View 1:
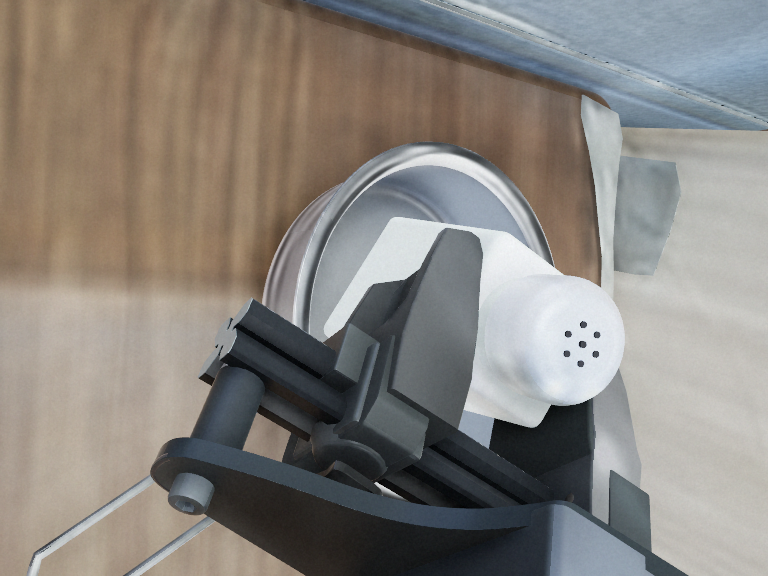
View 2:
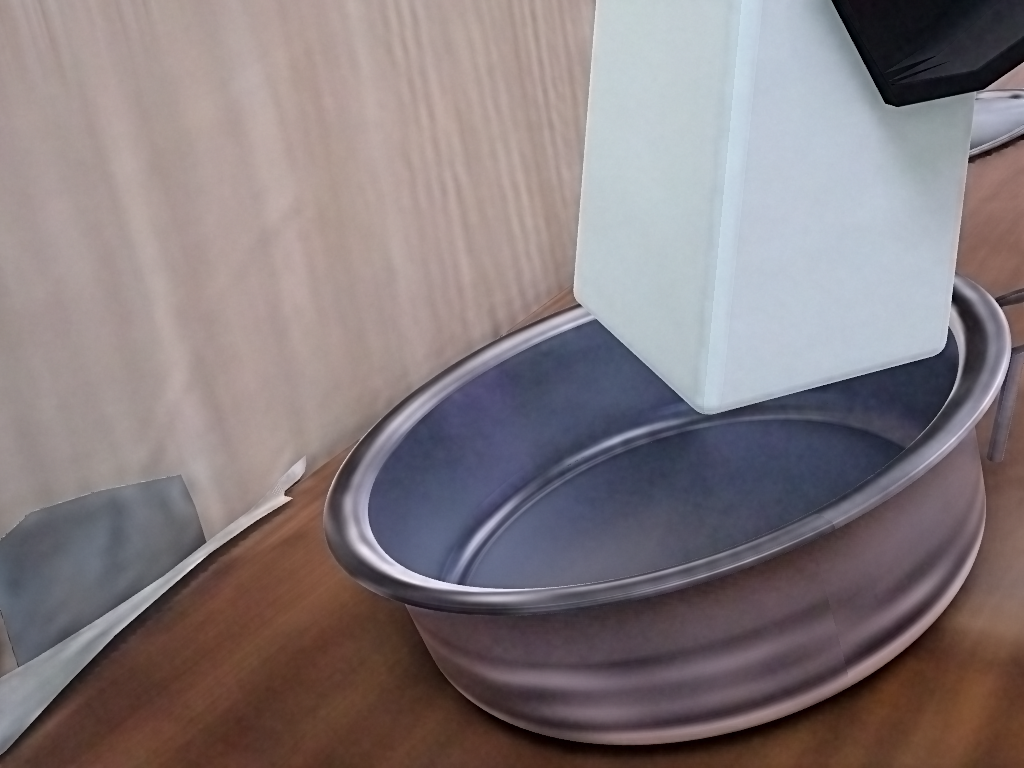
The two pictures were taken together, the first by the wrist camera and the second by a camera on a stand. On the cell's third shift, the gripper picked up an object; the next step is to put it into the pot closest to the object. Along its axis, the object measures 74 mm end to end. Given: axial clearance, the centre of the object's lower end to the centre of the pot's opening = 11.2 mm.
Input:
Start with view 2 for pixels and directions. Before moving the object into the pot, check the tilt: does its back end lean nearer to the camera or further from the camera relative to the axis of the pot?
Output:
nearer

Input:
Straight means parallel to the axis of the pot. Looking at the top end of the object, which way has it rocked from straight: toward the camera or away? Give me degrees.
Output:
Toward the camera, 8°

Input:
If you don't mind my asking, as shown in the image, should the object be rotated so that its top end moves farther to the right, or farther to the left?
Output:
Its top end should move 18° farther to the left.

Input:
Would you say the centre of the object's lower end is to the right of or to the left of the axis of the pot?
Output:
right

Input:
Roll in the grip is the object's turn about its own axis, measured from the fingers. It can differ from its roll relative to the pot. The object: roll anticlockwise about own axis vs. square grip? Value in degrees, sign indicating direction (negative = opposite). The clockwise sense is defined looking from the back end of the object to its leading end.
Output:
0

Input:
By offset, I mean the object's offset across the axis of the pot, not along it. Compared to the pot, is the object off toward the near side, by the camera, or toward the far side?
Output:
Toward the near side, 17 mm.

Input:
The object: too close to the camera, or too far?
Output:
Too close
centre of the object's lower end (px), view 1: (409,308)
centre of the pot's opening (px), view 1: (447,324)
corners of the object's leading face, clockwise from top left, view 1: (391,213), (493,287), (426,401), (318,331)
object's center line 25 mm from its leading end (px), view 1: (452,317)
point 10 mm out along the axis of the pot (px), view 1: (473,325)
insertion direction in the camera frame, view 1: [-0.64, 0.01, 0.77]
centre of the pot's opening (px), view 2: (635,388)
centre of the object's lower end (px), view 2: (746,327)
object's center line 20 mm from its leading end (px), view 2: (761,173)
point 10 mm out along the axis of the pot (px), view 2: (615,329)
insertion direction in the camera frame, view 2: [0.34, 0.87, 0.35]
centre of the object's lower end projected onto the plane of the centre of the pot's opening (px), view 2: (767,404)
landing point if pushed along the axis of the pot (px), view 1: (380,308)

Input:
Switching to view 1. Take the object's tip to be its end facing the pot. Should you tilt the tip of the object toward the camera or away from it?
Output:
toward

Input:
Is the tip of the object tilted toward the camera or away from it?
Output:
away
